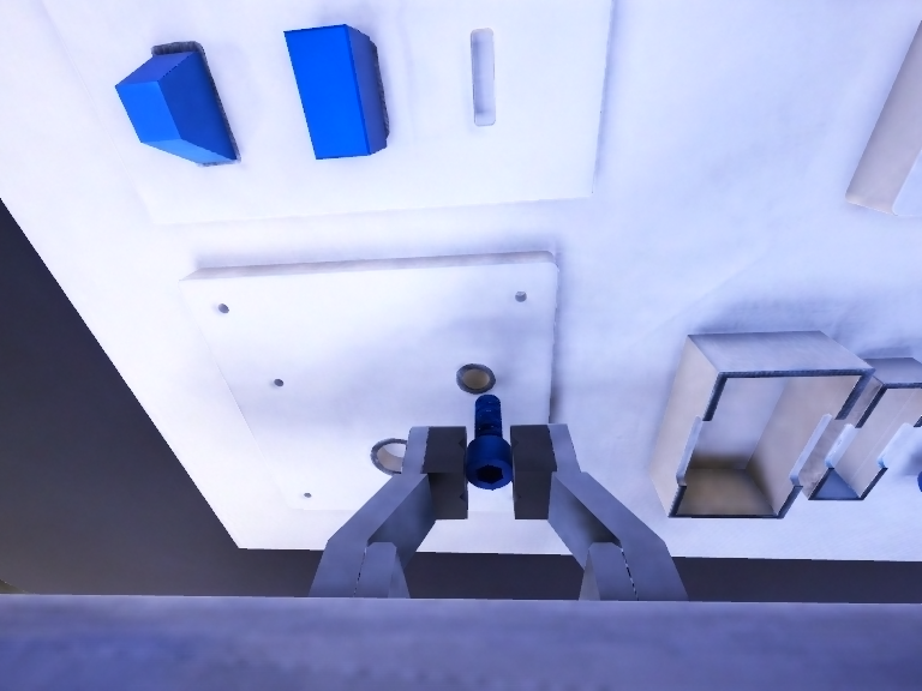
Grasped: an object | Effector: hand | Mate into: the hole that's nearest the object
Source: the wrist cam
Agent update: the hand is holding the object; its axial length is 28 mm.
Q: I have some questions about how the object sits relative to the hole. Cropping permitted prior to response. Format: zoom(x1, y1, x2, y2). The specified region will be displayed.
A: zoom(400, 330, 580, 510)
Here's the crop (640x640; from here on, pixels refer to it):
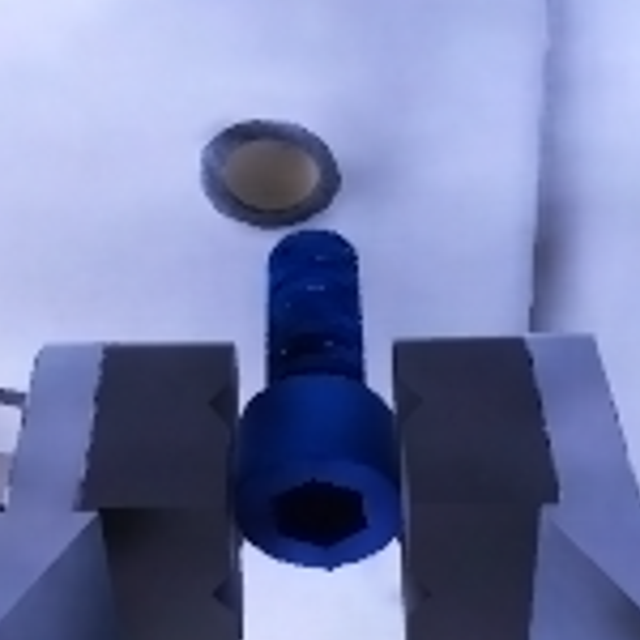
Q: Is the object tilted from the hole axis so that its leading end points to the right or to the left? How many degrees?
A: 1.1 degrees left
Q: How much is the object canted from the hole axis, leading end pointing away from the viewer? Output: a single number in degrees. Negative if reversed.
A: +0.7
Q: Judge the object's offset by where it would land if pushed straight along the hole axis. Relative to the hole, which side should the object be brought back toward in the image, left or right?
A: Left
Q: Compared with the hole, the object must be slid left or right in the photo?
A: Left
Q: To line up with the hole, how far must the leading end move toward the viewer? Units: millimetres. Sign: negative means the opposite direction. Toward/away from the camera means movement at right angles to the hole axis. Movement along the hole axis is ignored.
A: +4
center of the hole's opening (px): [270, 177]
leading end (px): [312, 259]
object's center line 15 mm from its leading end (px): [315, 382]
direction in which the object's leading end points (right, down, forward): [0.04, -0.53, 0.85]
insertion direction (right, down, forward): [0.06, -0.54, 0.84]
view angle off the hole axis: 37.7 degrees
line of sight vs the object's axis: 40.4 degrees
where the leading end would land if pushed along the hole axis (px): [312, 209]
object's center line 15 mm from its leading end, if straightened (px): [312, 384]
